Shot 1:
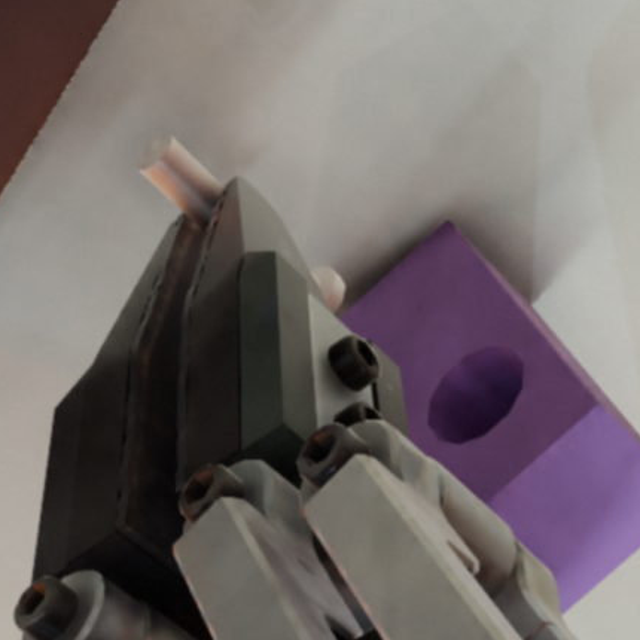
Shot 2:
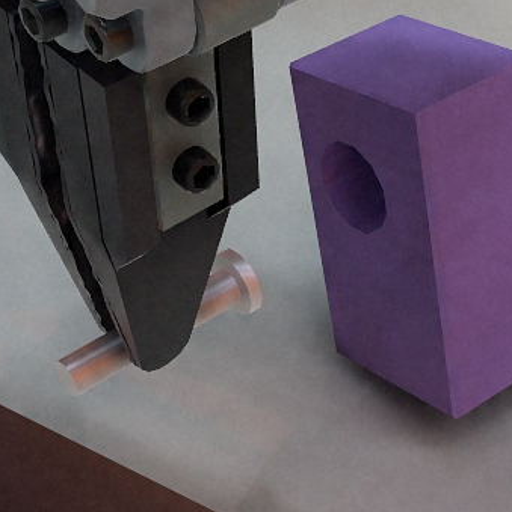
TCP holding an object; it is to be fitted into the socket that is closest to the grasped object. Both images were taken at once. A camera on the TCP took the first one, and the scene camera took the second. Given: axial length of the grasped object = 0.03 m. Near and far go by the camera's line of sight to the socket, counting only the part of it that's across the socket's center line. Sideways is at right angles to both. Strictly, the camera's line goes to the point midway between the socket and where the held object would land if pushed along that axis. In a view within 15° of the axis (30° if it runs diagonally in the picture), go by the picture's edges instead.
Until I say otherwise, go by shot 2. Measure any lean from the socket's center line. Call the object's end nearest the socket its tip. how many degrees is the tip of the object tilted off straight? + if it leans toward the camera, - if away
+2.1°
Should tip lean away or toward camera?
away
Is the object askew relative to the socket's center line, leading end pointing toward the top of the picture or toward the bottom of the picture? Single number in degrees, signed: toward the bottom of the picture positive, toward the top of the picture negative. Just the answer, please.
-1.9
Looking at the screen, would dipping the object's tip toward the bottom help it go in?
Yes
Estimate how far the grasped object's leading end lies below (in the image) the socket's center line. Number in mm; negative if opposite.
4.5
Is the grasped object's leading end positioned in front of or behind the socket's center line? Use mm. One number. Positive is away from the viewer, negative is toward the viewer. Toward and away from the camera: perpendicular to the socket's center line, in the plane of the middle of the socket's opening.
-4.5
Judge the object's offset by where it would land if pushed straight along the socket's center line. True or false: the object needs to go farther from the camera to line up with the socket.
True
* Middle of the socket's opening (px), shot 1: [475, 394]
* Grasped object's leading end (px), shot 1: [314, 306]
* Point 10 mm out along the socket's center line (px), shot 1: [431, 352]
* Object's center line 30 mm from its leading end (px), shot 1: [154, 152]
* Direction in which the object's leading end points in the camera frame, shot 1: [0.62, 0.61, 0.49]
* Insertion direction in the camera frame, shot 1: [0.62, 0.58, 0.53]
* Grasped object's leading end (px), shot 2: [241, 278]
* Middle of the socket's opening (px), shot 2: [352, 187]
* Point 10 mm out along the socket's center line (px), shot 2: [303, 213]
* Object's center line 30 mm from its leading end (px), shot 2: [66, 378]
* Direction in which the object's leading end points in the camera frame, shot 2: [0.75, -0.45, 0.49]
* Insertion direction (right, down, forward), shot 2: [0.75, -0.41, 0.52]
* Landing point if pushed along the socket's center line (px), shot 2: [379, 206]
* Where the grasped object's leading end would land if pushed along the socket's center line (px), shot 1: [437, 419]
